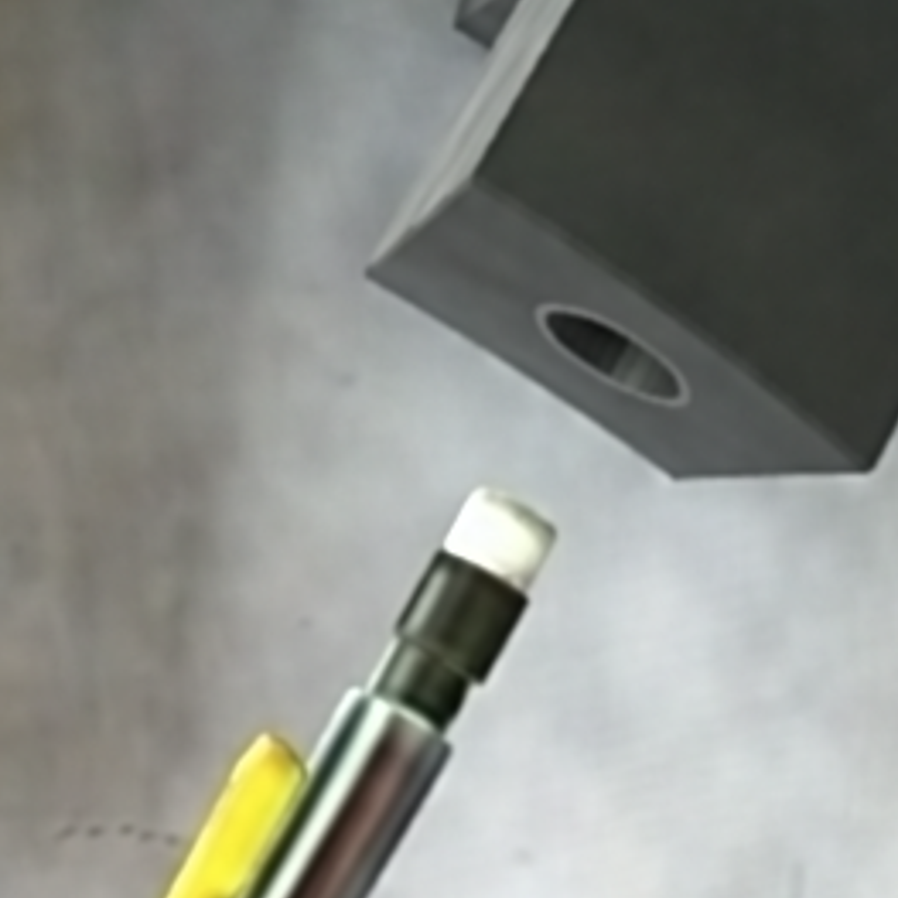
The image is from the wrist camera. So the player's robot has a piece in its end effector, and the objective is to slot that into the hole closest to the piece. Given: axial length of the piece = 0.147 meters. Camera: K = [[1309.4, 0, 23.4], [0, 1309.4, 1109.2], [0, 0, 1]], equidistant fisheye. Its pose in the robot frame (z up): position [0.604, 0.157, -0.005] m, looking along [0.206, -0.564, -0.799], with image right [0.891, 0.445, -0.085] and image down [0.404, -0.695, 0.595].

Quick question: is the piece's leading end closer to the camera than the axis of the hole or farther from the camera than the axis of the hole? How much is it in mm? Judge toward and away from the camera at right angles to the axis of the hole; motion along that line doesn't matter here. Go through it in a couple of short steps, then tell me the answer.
Leading end at [519, 509], hole at [612, 355]
Gap along the axis ≈ 12.6 mm
Pushed straight in, it lands at [603, 359]
Its miss has a component of 8.2 px farther from the camera
Scale that way ≈ 4.46 px/mm
Offset = 8.2 / 4.46 = 1.8 mm
=> 1.8 mm farther
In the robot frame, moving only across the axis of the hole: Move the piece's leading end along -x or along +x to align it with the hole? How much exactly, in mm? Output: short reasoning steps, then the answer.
Move right ≈ 0.4 mm, along [0.95, 0.07, 0.32]
Move farther from the camera ≈ -1.8 mm, along [0.32, -0.20, -0.93]
x: 0.4 × 0.95 + -1.8 × 0.32 = -0.2 mm
=> 0.2 mm -x
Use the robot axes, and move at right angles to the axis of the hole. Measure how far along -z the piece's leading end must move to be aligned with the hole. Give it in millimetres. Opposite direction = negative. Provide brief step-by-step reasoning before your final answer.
Move right ≈ 0.4 mm, along [0.95, 0.07, 0.32]
Move farther from the camera ≈ -1.8 mm, along [0.32, -0.20, -0.93]
z: 0.4 × 0.32 + -1.8 × -0.93 = 1.8 mm
=> -1.8
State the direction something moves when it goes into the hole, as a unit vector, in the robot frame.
[0.00, 0.98, -0.21]
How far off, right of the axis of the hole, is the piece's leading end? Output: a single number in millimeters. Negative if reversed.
-0.4
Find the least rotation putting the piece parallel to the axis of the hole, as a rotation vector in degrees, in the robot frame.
[1, 0, 0]
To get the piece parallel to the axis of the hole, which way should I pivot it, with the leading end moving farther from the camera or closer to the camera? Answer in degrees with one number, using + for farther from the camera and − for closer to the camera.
0
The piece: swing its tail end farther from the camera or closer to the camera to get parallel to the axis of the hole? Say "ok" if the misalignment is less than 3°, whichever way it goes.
ok
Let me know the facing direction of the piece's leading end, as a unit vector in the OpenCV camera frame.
[0.45, -0.81, -0.38]
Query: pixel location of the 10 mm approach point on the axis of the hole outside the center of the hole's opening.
[545, 476]
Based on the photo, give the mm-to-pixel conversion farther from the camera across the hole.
4.5
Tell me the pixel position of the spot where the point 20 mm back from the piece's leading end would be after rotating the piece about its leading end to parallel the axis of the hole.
[375, 759]
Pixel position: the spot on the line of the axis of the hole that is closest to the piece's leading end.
[527, 507]
